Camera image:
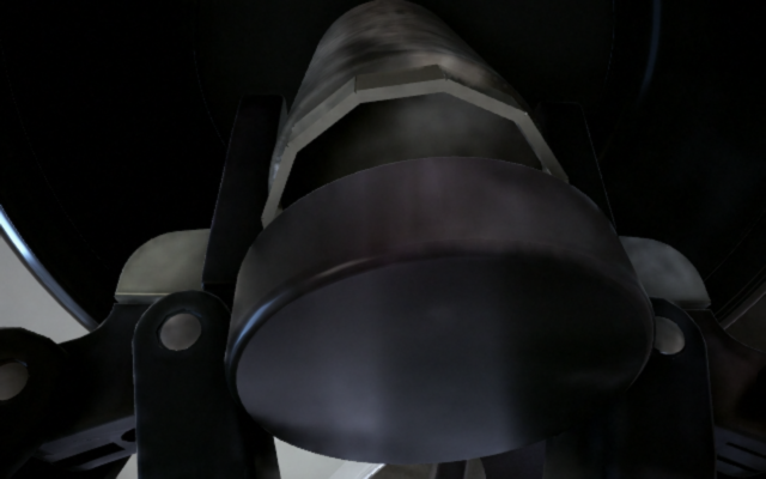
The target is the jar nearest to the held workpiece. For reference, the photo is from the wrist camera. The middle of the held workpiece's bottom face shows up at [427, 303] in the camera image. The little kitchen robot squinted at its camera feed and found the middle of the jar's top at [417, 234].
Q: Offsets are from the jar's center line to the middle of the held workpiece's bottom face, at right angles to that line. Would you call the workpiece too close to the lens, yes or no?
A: No

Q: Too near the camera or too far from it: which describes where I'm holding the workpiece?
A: Too far from it.

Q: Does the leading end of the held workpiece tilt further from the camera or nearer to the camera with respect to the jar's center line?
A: nearer

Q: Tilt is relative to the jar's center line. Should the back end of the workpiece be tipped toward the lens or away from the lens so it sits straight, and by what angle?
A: Toward the lens, 18°
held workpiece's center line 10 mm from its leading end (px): [438, 378]
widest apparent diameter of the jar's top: 307 px
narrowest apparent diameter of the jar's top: 270 px
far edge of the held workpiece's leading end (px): [444, 390]
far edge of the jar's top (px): [438, 351]
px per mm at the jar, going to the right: 8.0
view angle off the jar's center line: 29°
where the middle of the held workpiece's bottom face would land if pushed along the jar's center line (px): [422, 272]
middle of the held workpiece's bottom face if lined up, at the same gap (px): [422, 263]
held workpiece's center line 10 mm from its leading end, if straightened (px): [437, 359]
